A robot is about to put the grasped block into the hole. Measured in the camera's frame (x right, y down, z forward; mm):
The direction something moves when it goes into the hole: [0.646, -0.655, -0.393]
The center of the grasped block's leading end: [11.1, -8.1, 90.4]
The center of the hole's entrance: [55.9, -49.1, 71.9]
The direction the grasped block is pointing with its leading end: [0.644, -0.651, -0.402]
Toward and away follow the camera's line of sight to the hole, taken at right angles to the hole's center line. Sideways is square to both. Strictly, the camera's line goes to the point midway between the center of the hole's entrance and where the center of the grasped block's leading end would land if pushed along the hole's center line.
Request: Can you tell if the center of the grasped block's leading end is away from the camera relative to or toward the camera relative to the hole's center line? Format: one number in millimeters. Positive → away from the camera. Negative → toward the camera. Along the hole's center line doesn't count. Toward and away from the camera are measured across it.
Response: -6.9
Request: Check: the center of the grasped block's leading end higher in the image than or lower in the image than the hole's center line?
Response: higher
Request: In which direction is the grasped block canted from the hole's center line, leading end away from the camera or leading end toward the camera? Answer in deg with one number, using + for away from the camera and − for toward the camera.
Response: -1
